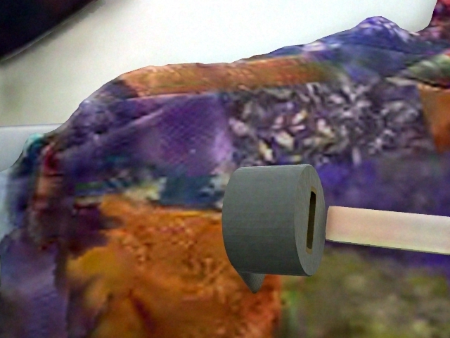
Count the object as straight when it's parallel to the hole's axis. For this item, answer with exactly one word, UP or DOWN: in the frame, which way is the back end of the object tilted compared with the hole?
DOWN

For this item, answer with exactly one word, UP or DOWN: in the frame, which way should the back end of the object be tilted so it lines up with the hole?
UP

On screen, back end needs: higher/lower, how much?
Higher, 6°

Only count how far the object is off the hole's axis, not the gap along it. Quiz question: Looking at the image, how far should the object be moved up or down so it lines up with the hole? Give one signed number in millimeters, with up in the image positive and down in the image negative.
+1.3 mm

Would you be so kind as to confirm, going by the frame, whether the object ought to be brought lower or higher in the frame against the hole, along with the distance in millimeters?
Higher, 1.3 mm

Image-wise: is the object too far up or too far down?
Too far down

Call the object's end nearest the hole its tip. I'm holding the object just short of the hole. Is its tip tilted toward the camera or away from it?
Toward the camera.

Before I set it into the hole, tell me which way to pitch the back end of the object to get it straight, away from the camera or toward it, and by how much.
Toward the camera by 9°

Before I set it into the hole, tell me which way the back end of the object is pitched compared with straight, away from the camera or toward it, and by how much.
Away from the camera by 9°

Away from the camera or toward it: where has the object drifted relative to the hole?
Away from it

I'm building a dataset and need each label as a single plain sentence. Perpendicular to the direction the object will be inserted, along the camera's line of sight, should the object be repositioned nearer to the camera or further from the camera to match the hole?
It should be repositioned nearer to the camera.

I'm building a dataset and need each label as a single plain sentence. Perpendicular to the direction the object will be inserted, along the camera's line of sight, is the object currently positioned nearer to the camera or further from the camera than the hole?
It is positioned further from the camera.
